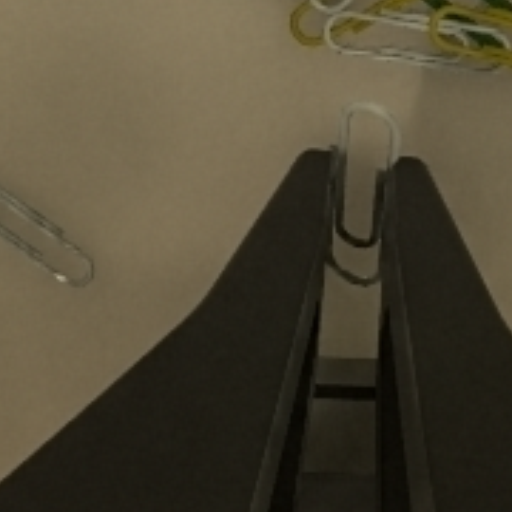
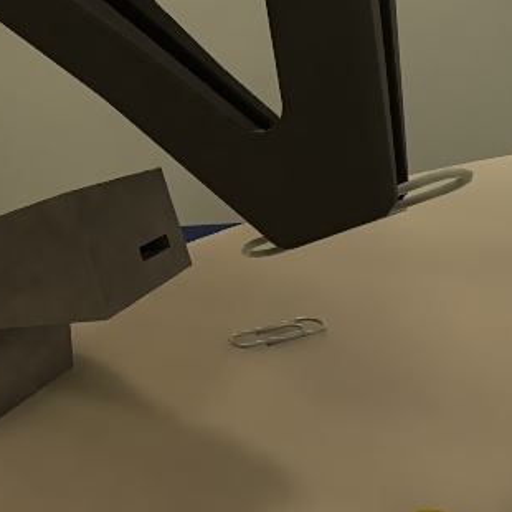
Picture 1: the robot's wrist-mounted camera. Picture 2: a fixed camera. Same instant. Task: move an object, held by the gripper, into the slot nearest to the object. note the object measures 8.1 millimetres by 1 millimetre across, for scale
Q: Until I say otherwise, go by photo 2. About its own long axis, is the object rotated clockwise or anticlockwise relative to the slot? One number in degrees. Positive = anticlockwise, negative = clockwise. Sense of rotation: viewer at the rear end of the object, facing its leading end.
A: -25
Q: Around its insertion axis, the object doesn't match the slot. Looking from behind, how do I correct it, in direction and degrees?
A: Counter-clockwise by 25°
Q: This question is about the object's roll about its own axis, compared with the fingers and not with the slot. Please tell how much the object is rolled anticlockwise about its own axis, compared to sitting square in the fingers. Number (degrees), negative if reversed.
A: -22
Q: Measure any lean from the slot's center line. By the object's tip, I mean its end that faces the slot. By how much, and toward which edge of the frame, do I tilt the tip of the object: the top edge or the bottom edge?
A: 10° toward the top edge
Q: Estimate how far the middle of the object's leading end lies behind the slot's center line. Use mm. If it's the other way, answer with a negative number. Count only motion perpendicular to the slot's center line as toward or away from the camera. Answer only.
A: -0.2
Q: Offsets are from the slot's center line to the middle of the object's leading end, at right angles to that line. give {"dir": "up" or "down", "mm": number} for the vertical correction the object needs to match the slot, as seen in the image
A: {"dir": "up", "mm": 3.8}
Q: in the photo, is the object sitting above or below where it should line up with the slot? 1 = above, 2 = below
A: 2
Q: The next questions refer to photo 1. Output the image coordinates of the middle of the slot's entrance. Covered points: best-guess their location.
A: (339, 392)
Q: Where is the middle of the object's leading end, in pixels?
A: (352, 282)
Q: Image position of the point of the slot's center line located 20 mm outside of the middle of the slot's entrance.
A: (347, 276)
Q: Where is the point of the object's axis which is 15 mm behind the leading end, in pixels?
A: (359, 197)
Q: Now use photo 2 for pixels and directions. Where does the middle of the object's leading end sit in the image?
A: (244, 255)
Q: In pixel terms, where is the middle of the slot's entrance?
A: (155, 247)
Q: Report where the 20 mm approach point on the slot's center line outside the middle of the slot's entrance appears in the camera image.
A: (265, 225)
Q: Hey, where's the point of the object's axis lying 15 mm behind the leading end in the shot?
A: (344, 219)
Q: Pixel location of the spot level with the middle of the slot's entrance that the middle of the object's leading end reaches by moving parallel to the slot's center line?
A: (159, 268)
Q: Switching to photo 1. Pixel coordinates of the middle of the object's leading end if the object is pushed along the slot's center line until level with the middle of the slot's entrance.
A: (345, 372)
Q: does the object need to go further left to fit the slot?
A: yes
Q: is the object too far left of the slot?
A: no
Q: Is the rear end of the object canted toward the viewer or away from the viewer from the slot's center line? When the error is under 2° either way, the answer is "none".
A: Toward
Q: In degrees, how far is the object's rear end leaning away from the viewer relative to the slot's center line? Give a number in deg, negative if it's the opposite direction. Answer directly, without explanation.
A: -10
